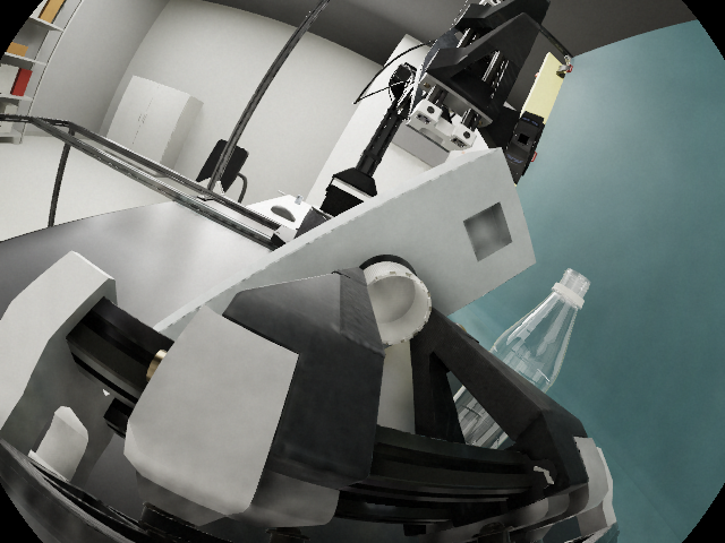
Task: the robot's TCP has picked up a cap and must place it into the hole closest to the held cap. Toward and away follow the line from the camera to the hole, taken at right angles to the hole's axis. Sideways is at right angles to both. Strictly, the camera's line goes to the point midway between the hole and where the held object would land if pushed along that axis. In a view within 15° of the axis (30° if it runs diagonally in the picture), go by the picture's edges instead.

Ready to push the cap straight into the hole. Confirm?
Not yet. Move the cap 0.13 cm to the right and 0.10 cm toward the viewer. Then guide it straight in.
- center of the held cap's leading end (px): (384,293)
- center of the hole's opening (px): (384,288)
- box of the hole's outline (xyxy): [350, 254, 418, 319]
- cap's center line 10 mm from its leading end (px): (389,302)
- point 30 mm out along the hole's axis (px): (401,318)
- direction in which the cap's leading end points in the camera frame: [-0.13, -0.29, 0.95]
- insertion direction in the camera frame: [-0.12, -0.30, 0.95]
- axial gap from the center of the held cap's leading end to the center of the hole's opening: 0.26 cm
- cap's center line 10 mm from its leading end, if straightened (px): (389,302)
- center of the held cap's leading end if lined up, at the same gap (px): (386,290)
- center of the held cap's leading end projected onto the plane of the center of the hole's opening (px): (383,291)
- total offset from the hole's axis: 0.16 cm
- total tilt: 1°
